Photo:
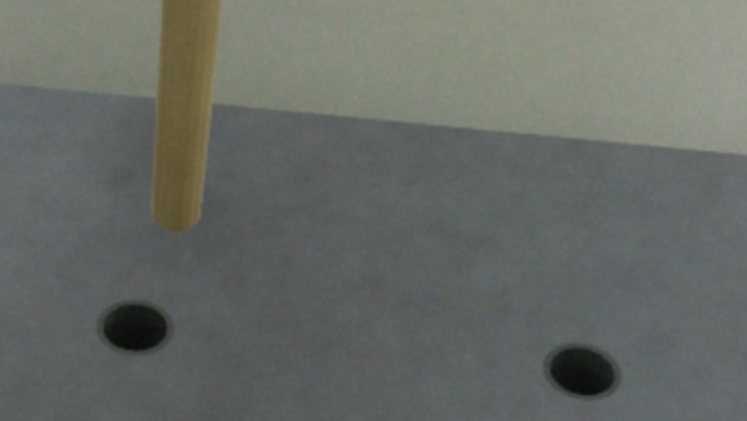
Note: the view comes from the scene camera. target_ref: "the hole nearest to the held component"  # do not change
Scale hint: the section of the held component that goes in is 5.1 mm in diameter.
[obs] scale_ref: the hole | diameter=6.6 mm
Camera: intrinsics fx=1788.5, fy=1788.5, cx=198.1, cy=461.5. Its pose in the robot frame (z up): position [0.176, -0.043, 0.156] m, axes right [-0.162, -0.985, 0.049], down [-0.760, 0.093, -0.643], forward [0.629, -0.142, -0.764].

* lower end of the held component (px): [175, 215]
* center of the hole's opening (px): [135, 327]
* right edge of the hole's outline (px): [167, 328]
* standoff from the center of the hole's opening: 9.6 mm
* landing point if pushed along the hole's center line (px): [171, 284]
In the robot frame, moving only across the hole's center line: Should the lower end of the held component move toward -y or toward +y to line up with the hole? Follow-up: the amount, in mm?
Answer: +y, 4.7 mm
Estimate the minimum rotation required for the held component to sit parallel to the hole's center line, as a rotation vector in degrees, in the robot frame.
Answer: [1, 12, 0]
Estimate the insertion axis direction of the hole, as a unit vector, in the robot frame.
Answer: [0.00, 0.00, -1.00]
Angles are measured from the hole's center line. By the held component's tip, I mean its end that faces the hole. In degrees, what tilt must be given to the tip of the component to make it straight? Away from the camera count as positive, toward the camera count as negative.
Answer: -12.0°
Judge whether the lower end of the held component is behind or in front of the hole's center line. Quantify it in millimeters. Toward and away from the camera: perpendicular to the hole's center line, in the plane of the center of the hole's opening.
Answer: behind, 6.5 mm
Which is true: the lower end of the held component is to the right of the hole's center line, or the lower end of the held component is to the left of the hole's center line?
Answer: right
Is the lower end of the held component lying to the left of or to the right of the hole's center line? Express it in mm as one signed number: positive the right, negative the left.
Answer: 3.6
